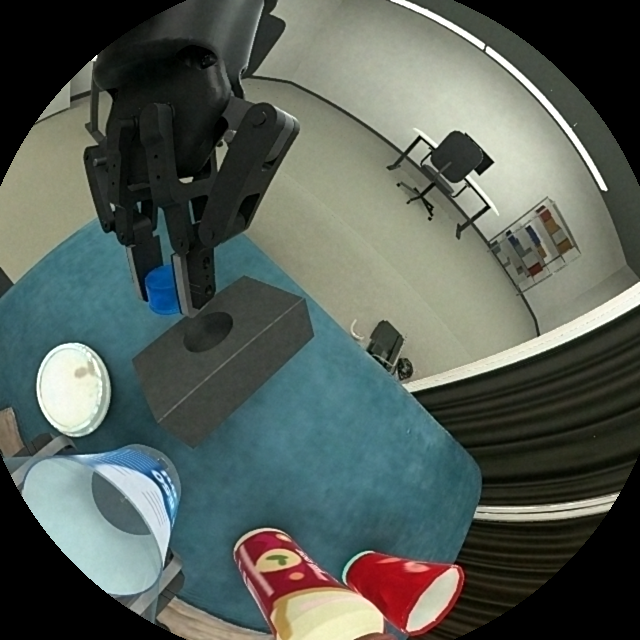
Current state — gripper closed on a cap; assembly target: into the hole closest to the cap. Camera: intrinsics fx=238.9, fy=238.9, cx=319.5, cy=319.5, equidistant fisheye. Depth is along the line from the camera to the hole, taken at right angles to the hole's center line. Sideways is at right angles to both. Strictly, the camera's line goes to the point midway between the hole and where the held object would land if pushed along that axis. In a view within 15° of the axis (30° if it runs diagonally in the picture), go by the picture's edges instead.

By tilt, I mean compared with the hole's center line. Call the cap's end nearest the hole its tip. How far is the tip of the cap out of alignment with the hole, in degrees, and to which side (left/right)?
16.5 degrees, left
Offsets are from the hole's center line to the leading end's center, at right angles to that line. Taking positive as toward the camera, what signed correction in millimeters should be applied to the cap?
+19 mm
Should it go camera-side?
Yes.
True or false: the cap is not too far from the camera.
False
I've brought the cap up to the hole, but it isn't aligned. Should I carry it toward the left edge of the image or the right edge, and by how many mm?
The right edge, 8 mm
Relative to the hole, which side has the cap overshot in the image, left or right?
Left
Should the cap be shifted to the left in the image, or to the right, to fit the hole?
It should be shifted to the right.
